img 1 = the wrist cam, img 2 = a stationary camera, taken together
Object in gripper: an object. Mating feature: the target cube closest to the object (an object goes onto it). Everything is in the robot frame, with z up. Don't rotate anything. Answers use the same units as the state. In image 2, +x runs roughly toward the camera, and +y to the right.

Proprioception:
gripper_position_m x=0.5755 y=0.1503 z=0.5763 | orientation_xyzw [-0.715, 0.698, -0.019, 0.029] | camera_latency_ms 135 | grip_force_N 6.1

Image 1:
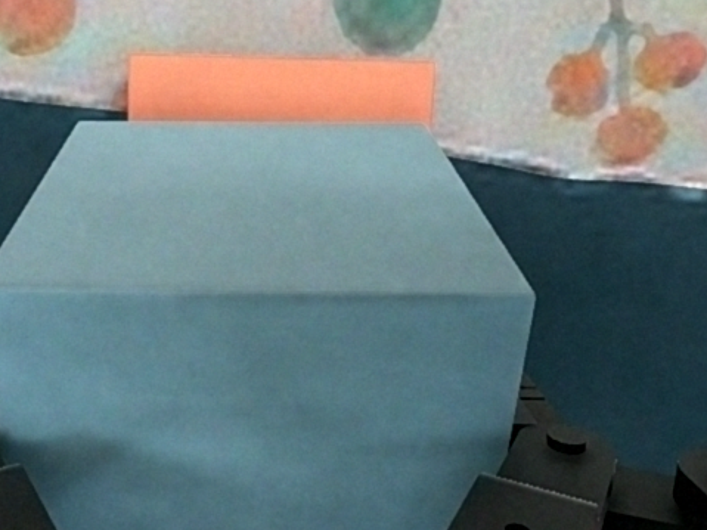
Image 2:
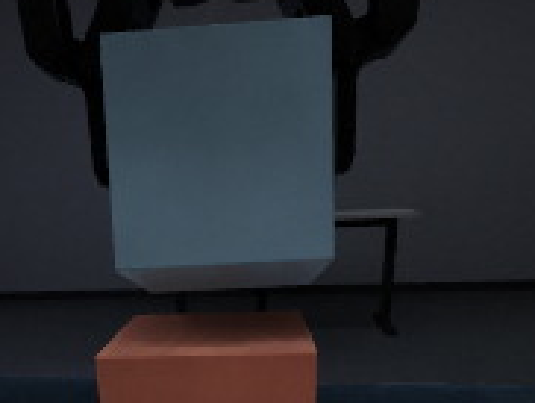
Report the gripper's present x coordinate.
0.5755 m
